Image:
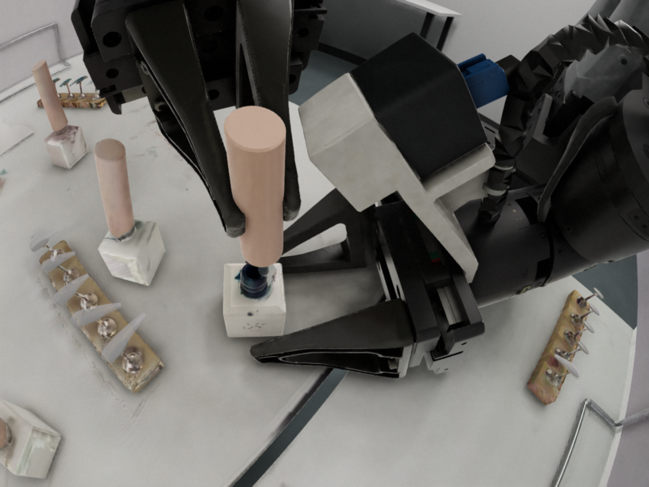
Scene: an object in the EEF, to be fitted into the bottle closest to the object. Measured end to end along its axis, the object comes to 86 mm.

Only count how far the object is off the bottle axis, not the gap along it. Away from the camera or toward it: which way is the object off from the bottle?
toward

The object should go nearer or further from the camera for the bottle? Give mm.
Further, 2.7 mm.

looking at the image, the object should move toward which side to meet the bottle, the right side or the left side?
the left side

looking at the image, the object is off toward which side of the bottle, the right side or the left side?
the right side

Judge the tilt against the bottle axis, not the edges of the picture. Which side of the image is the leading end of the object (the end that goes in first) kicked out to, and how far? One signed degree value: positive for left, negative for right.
-3.3°

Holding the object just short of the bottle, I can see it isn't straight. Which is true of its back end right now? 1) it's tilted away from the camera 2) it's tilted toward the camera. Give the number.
2
